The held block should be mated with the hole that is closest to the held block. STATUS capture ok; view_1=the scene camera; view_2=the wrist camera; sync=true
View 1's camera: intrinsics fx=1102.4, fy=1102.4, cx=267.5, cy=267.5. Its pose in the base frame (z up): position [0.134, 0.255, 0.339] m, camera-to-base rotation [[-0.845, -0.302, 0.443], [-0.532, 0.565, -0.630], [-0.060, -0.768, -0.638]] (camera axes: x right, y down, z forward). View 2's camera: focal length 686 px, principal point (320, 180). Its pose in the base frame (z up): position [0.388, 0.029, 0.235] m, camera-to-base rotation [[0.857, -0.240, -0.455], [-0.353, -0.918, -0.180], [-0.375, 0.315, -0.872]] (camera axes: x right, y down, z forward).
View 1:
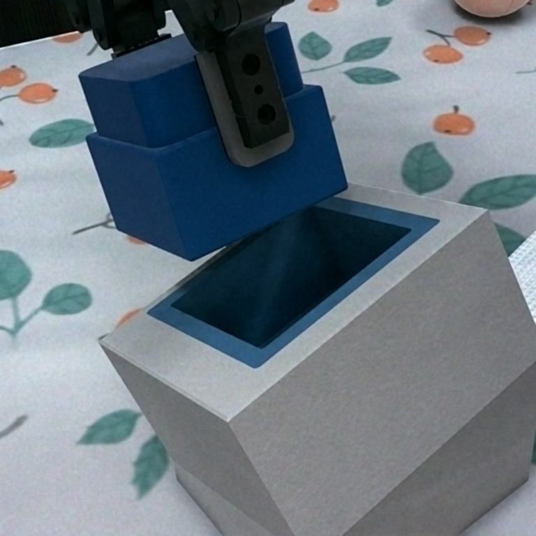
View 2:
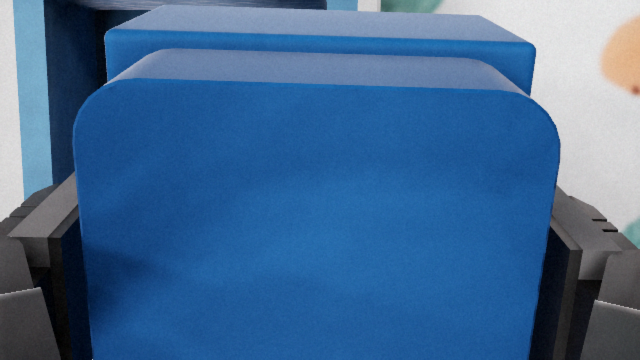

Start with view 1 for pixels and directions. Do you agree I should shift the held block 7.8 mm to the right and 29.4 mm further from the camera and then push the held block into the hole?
No. That move goes the wrong way. Tilt the held block's rear end 11° to the left and 4° nearer to the camera, pivoting on its leading end. Move the held block 7.8 mm to the right and 29.4 mm nearer to the camera. Then guide it straight in.

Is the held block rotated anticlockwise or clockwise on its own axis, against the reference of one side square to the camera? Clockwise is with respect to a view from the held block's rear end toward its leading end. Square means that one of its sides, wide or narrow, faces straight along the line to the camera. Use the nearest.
Anticlockwise
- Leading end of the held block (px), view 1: (229, 211)
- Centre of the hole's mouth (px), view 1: (285, 269)
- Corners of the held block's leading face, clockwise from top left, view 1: (116, 231), (260, 168), (350, 189), (190, 264)
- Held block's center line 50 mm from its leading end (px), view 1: (187, 74)
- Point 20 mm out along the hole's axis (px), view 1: (260, 219)
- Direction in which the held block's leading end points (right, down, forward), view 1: [0.27, 0.90, 0.35]
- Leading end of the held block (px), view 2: (317, 162)
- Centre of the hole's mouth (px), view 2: (187, 137)
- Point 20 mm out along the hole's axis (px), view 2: (168, 146)
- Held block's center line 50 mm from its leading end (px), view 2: (313, 274)
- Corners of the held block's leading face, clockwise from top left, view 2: (159, 3), (484, 14), (452, 299), (173, 290)
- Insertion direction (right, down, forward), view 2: [0.00, -0.15, 0.99]
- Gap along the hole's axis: 16.0 mm
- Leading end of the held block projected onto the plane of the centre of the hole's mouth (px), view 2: (317, 154)
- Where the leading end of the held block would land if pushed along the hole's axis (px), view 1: (248, 248)

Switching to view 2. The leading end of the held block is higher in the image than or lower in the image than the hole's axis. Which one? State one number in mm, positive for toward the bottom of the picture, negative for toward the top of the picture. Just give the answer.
3.8
